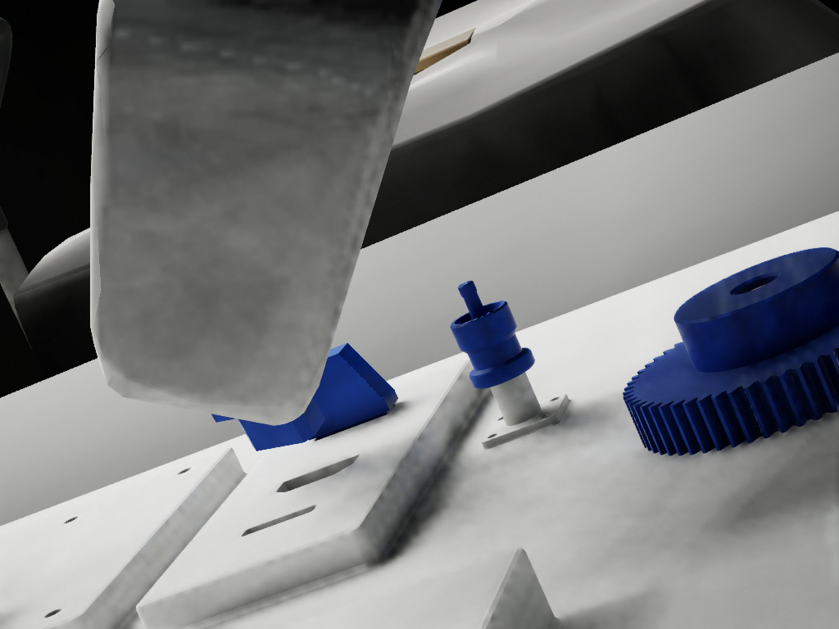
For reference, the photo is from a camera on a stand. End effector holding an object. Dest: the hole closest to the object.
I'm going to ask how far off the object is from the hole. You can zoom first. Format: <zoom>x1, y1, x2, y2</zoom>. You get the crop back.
<zoom>210, 330, 400, 520</zoom>
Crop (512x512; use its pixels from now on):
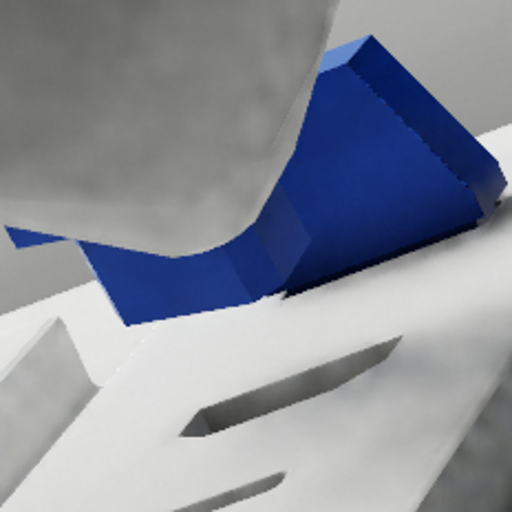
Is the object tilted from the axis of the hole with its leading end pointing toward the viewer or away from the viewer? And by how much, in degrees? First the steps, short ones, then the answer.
If it were straight, the object would be seen about 79° from end-on
It's seen about 65° from end-on
Its back end leans 79 - 65 = 14° toward the viewer, so its leading end points away from the viewer
Answer: 14° away
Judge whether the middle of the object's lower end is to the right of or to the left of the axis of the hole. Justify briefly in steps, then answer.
Leading end at (208, 285), hole at (288, 389)
Gap along the axis ≈ 9.1 mm
Pushed straight in, it lands at (254, 385)
Its miss has a component of 29.6 px to the left
Scale that way ≈ 12.52 px/mm
Offset = 29.6 / 12.52 = 2.4 mm
Answer: Left
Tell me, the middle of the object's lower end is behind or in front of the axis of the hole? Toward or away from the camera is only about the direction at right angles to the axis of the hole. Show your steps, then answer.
Leading end at (208, 285), hole at (288, 389)
Gap along the axis ≈ 9.1 mm
Pushed straight in, it lands at (254, 385)
Its miss has a component of 17.5 px away from the viewer
Scale that way ≈ 2.57 px/mm
Offset = 17.5 / 2.57 = 6.8 mm
Answer: Behind
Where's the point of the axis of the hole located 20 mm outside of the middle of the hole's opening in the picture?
(185, 163)
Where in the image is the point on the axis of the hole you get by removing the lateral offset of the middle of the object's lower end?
(242, 287)
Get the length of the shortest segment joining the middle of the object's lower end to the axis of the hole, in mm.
7.2
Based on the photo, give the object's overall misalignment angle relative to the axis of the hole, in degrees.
15
